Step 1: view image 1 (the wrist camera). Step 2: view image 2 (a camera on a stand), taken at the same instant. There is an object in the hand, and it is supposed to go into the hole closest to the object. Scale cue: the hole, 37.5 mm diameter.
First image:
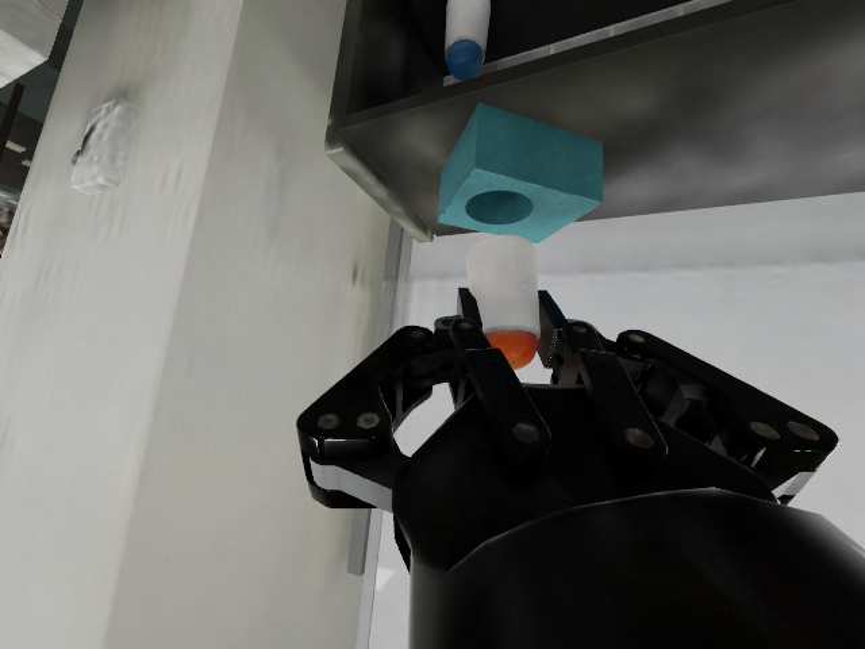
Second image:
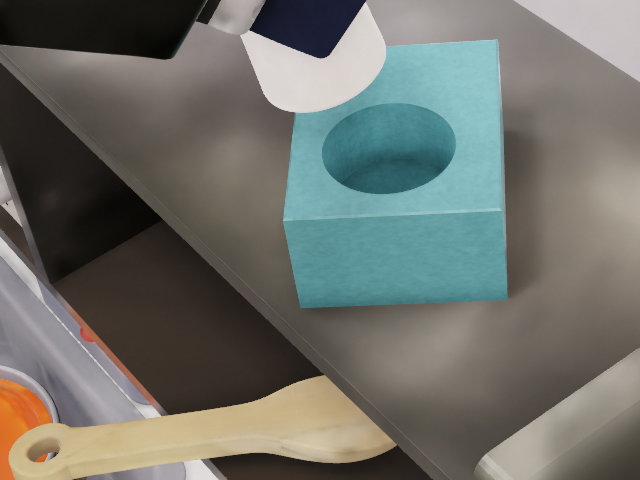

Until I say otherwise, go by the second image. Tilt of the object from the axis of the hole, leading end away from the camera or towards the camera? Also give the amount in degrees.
2 degrees towards
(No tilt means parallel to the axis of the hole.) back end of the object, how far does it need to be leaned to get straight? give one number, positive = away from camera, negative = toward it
-2°
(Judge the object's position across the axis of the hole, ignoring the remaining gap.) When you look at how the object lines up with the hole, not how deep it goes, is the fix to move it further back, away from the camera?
Yes
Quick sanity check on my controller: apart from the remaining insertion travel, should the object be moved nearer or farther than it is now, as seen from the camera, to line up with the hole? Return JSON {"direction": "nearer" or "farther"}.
{"direction": "farther"}
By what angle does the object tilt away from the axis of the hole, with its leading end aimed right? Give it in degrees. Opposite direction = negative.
12
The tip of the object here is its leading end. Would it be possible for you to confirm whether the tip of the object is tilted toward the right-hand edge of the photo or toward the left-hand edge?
It is tilted toward the right-hand edge.
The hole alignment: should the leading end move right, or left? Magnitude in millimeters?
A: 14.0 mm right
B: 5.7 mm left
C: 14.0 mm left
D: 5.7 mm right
A
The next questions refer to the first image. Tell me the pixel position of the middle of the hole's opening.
(498, 209)
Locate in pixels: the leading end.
(500, 254)
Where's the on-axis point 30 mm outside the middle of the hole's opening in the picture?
(495, 260)
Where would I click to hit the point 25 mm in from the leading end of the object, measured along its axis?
(502, 298)
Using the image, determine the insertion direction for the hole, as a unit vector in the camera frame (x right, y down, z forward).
[0.08, -0.98, 0.17]
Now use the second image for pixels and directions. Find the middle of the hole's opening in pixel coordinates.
(388, 147)
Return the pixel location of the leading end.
(325, 70)
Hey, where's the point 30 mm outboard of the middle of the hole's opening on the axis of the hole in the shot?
(377, 63)
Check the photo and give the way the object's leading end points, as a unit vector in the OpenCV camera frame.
[0.33, 0.68, 0.66]
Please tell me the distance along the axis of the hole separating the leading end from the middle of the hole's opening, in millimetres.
32.1
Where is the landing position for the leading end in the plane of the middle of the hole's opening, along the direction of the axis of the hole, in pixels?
(339, 160)
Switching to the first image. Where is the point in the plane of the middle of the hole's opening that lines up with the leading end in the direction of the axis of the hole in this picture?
(503, 195)
